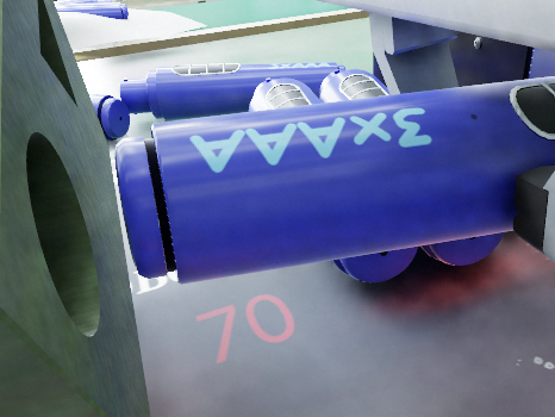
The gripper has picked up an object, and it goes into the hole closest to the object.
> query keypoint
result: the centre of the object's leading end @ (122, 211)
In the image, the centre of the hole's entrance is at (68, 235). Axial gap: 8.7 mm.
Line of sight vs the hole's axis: 78°
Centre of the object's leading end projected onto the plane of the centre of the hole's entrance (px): (74, 221)
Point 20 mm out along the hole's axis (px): (185, 210)

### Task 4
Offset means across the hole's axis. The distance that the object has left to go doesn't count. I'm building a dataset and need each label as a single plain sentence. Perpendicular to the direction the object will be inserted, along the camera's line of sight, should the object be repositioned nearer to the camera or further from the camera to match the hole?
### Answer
It should be repositioned nearer to the camera.

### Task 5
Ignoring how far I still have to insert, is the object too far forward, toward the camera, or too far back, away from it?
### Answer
It's too far back.

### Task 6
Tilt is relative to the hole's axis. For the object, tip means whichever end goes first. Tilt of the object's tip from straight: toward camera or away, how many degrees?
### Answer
Toward, 3°

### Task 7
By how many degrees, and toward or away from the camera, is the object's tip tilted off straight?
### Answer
3 degrees, toward the camera.
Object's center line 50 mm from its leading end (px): (357, 178)

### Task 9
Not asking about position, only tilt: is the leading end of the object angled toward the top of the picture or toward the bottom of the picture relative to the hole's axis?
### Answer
Up

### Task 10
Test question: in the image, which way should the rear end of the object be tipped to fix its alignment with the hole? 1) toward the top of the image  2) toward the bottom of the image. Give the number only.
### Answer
1
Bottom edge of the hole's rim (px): (95, 333)
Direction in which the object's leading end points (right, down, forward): [-0.93, 0.16, -0.34]
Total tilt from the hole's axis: 5°
